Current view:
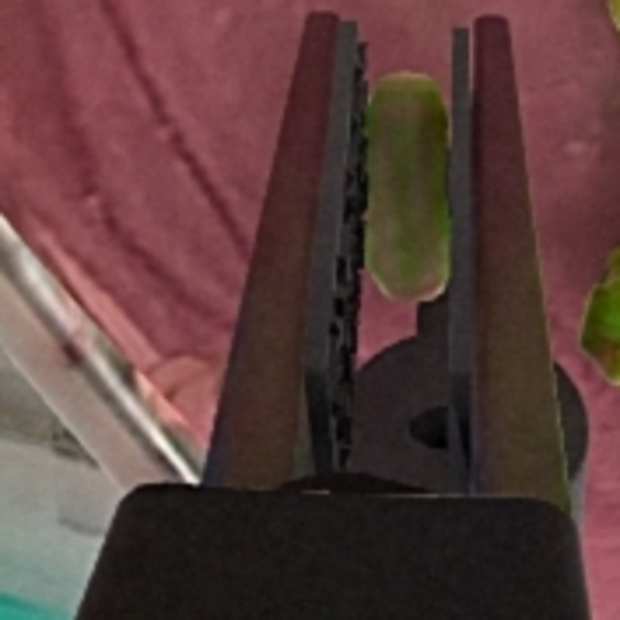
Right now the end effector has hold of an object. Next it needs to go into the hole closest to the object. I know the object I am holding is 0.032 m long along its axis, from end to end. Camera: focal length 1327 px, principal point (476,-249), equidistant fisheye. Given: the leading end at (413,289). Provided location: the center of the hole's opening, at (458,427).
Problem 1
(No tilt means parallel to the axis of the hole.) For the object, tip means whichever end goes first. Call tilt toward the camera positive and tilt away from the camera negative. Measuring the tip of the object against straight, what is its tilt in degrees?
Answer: +12.8°

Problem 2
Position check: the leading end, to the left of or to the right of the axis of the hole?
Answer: left

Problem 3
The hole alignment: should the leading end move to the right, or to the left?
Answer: right

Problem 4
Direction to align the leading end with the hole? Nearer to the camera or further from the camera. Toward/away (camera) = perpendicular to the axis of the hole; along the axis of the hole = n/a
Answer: nearer

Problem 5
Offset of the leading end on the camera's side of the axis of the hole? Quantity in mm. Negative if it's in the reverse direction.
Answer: -7.7
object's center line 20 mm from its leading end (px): (402,164)
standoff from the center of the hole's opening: 23.0 mm
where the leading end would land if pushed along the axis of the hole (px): (422,385)
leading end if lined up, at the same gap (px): (452,332)
